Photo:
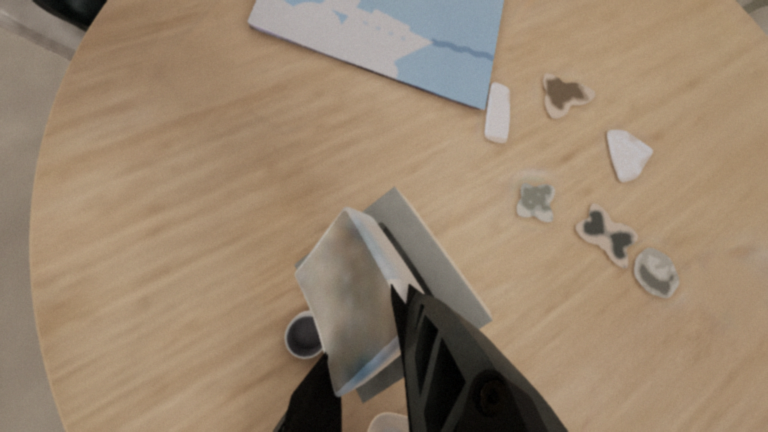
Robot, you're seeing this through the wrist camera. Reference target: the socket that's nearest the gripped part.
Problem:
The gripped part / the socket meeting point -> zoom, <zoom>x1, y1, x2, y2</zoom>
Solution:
<zoom>250, 132, 550, 432</zoom>
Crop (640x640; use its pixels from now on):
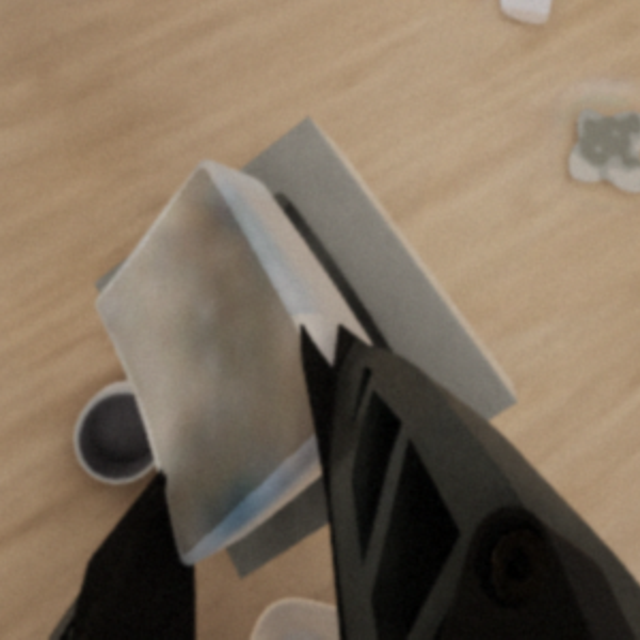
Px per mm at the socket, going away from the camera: 3.5
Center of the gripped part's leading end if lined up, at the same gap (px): (234, 344)
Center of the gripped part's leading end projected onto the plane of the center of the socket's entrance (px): (287, 338)
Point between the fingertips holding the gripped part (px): (251, 383)
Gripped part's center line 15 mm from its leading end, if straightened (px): (227, 349)
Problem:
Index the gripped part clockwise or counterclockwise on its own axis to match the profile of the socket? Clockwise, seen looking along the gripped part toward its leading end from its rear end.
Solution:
Clockwise
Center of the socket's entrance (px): (269, 338)
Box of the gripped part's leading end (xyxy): [141, 175, 416, 537]
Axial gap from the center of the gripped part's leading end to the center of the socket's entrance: 24 mm
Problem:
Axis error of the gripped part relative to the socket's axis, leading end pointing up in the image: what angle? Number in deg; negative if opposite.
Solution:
-5
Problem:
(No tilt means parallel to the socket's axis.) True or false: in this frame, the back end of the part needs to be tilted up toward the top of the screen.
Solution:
False
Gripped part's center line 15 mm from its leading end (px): (211, 345)
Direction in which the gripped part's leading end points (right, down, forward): [0.57, 0.21, 0.80]
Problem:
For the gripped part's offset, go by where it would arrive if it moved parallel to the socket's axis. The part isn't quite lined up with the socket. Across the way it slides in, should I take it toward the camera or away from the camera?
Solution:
away
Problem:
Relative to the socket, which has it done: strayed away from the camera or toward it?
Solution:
toward
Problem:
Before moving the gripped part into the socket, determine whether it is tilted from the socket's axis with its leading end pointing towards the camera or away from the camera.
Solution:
Towards
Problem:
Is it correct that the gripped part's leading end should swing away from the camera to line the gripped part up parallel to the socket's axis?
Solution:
Yes
